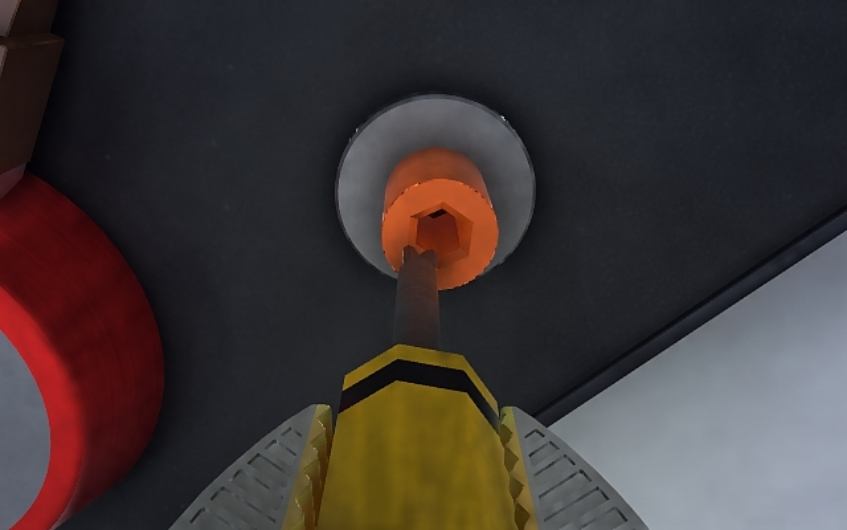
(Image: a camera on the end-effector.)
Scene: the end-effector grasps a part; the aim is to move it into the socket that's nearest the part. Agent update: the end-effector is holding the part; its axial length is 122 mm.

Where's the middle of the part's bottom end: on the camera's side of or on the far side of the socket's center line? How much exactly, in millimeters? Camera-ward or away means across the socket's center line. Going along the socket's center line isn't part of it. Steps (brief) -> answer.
Leading end at [417, 259], socket at [439, 236]
Gap along the axis ≈ 0.3 mm
Pushed straight in, it lands at [417, 259]
Its miss has a component of 21.4 px away from the camera
Scale that way ≈ 3.9 px/mm
Offset = 21.4 / 3.9 = 5.5 mm
Answer: far side, 5.5 mm
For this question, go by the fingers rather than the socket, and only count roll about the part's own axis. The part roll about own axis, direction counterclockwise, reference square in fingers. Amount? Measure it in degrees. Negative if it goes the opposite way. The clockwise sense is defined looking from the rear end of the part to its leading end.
-11
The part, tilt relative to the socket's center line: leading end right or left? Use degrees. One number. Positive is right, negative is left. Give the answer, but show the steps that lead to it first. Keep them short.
Leading end at [417, 259]
50 mm back along its center line: [416, 365]
If it were straight, that would be at [420, 365]
The difference has a component of 4.4 px left
At about 5.64 px/mm, that's 4.4 / 5.64 = 0.8 mm
Its rear end leans asin(0.8 / 50) = 1° that way, so its leading end points right
Answer: 1
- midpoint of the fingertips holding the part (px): [416, 451]
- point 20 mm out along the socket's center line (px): [443, 269]
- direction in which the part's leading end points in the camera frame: [0.00, -0.38, 0.92]
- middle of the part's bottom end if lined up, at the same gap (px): [439, 236]
